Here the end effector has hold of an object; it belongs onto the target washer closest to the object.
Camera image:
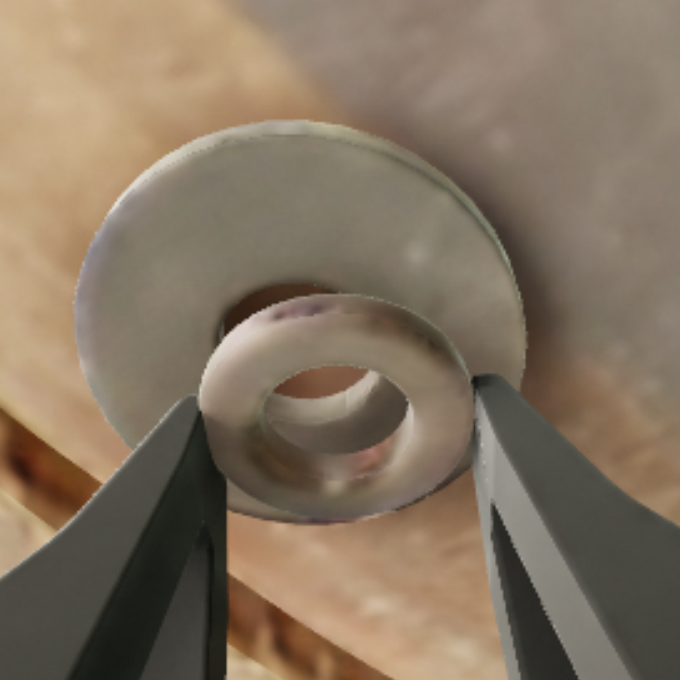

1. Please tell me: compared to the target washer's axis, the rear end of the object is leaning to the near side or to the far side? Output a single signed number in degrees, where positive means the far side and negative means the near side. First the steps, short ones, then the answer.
Leading end at (336, 401)
10 mm back along its center line: (339, 465)
If it were straight, that would be at (333, 457)
The difference has a component of 7.6 px to the far side
At about 7.29 px/mm, that's 7.6 / 7.29 = 1.0 mm
Its rear end leans asin(1.0 / 10) = 6° that way, so its leading end points to the near side
Answer: 6

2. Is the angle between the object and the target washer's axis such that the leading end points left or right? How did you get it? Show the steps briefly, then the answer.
Leading end at (336, 401)
10 mm back along its center line: (339, 465)
If it were straight, that would be at (333, 457)
The difference has a component of 7.2 px right
At about 9.81 px/mm, that's 7.2 / 9.81 = 0.7 mm
Its rear end leans asin(0.7 / 10) = 4° that way, so its leading end points left
Answer: Left

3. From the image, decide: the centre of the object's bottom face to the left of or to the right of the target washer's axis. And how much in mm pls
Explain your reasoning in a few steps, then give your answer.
Leading end at (336, 401), target washer at (298, 357)
Gap along the axis ≈ 7.6 mm
Pushed straight on, it lands at (338, 363)
Its miss has a component of 40.6 px right
Scale that way ≈ 8.55 px/mm
Offset = 40.6 / 8.55 = 4.7 mm
Answer: 4.7 mm right

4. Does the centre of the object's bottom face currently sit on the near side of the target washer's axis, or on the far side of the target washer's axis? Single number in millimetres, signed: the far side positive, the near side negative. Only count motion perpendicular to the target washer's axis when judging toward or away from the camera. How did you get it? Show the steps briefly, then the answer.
Leading end at (336, 401), target washer at (298, 357)
Gap along the axis ≈ 7.6 mm
Pushed straight on, it lands at (338, 363)
Its miss has a component of 2.6 px to the far side
Scale that way ≈ 6.95 px/mm
Offset = 2.6 / 6.95 = 0.4 mm
Answer: 0.4
